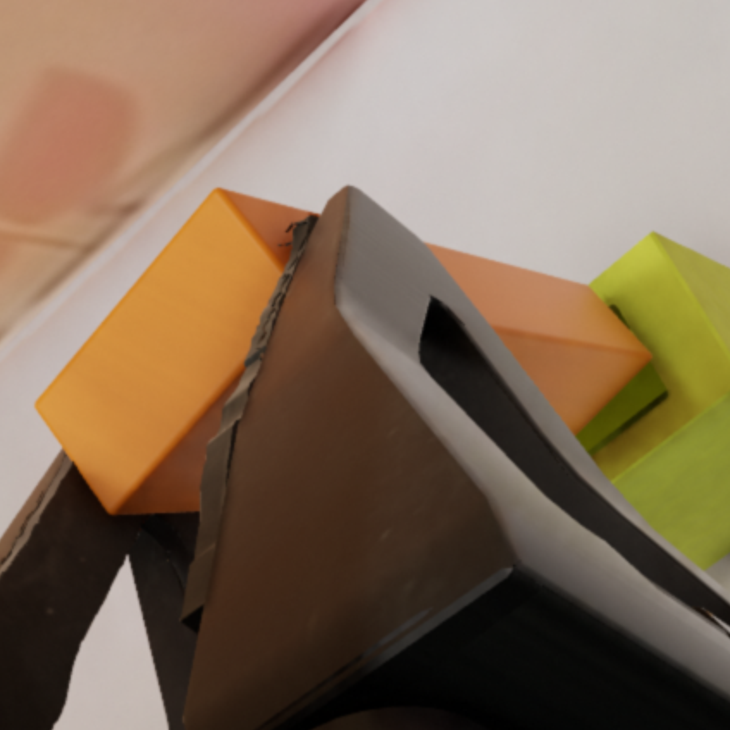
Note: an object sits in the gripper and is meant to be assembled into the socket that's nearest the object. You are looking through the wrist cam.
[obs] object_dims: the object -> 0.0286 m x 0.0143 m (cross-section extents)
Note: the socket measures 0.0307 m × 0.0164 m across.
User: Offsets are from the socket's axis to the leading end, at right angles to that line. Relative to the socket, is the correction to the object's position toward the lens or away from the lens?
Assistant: Away from the lens
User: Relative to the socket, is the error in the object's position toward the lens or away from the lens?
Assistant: Toward the lens
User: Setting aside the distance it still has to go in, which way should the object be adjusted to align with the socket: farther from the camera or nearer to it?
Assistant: Farther
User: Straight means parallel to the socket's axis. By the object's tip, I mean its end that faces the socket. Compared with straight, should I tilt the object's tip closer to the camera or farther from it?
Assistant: Closer to the camera.
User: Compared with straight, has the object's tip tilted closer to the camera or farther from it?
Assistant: Farther from the camera.
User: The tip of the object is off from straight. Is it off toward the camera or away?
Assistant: away
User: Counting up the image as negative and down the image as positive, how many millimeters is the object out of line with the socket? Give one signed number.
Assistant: -2 mm
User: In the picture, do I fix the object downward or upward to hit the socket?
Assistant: Fix it downward in the picture.
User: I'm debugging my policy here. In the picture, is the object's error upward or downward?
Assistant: Upward
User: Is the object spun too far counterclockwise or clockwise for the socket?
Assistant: Counterclockwise
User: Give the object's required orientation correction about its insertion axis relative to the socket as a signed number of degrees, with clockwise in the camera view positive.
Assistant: 8°
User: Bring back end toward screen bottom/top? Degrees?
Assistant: Toward screen top, 4°
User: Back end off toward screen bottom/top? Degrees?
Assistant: Toward screen bottom, 4°
